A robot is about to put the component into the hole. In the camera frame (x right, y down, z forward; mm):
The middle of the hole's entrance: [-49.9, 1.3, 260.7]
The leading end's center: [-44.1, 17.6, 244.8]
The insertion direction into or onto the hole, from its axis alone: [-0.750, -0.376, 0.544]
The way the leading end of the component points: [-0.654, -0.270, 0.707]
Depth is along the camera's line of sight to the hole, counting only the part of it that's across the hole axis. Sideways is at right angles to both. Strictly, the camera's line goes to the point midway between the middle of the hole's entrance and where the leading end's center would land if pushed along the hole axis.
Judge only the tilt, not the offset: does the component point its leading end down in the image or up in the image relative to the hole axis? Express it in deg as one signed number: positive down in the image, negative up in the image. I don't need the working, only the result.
+1.1
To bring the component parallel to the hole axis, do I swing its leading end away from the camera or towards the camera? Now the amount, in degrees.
towards, 12.4 degrees
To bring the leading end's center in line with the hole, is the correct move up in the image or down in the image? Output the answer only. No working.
up
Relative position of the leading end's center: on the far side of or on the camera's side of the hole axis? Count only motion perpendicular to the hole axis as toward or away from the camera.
camera's side
